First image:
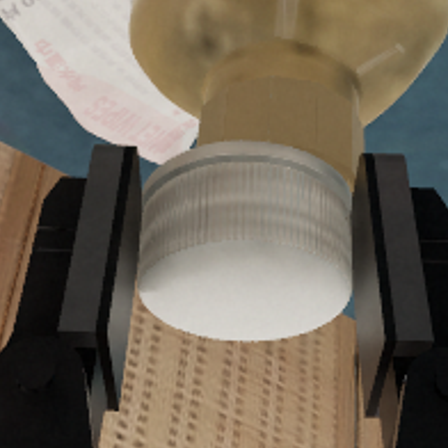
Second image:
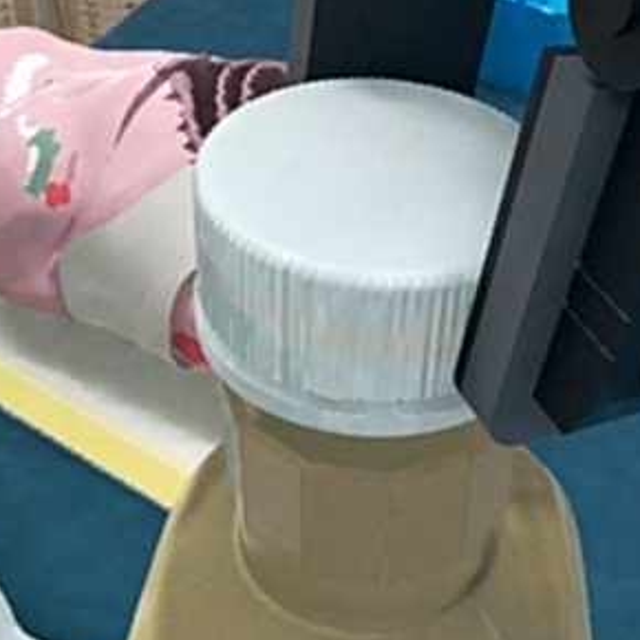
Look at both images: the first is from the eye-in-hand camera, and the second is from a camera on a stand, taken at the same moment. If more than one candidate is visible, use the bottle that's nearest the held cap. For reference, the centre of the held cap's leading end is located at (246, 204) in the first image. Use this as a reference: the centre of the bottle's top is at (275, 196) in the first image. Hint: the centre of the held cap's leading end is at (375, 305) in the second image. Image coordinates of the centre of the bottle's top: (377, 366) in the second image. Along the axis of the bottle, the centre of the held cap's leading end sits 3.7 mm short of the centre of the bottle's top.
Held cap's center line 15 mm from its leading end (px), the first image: (245, 277)
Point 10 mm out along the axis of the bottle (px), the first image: (273, 243)
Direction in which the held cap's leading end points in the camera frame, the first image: [0.01, -0.80, 0.60]
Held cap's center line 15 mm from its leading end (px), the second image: (384, 192)
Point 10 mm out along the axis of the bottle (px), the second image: (380, 292)
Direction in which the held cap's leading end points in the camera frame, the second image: [-0.13, 0.79, 0.60]
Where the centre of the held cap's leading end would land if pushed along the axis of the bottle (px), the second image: (374, 331)
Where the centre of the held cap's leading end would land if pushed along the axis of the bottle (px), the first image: (247, 187)

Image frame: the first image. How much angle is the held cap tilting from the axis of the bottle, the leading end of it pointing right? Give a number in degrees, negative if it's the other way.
-3

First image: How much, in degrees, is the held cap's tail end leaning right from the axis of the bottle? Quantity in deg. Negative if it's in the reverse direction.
3

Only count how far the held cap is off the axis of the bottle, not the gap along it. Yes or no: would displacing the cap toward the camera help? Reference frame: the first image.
No

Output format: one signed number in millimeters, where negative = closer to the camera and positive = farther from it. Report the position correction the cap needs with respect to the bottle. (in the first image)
2.2

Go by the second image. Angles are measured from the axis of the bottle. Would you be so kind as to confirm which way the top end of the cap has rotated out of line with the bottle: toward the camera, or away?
Toward

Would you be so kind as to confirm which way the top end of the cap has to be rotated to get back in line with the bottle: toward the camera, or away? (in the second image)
Away
